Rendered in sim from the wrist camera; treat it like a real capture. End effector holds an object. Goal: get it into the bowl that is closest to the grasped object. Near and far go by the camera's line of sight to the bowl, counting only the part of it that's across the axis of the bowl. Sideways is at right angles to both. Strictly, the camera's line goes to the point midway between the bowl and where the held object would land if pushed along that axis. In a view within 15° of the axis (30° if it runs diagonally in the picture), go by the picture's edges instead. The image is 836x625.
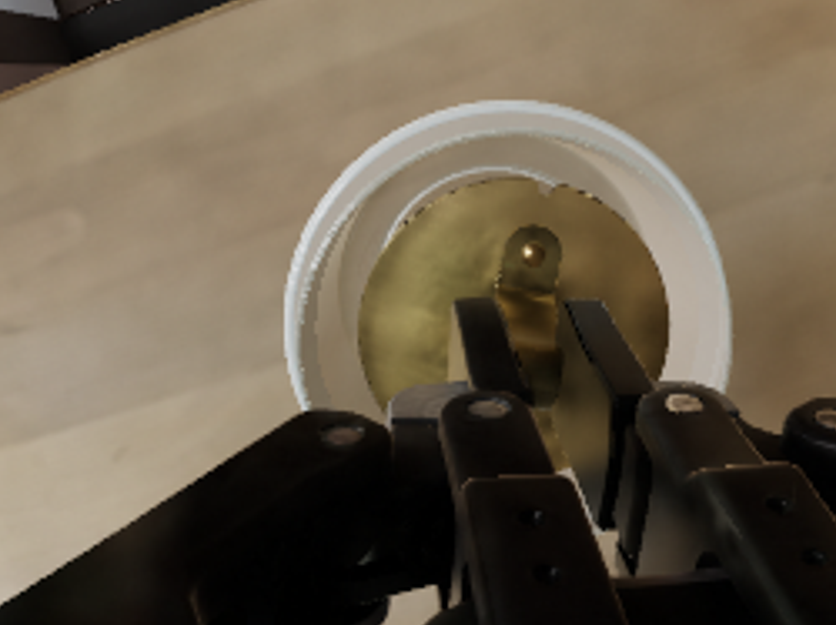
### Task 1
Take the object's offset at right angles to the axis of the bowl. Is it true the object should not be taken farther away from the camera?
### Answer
No

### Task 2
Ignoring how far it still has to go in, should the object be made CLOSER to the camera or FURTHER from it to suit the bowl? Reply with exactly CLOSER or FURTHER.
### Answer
FURTHER

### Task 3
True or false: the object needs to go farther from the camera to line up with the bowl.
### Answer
True
